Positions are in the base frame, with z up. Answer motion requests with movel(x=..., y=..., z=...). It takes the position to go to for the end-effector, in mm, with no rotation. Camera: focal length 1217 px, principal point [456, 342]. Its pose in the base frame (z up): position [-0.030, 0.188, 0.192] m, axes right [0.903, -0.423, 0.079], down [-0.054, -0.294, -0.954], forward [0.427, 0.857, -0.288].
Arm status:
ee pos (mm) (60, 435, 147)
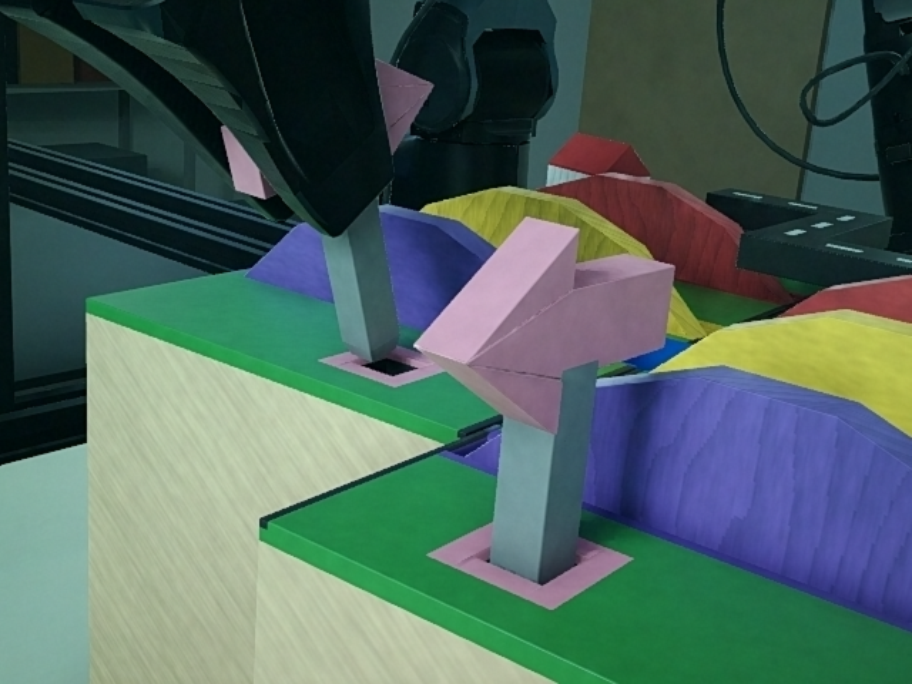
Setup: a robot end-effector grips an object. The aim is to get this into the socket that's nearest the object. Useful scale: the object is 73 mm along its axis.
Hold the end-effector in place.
movel(x=60, y=435, z=147)
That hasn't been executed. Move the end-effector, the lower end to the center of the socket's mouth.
movel(x=62, y=431, z=145)
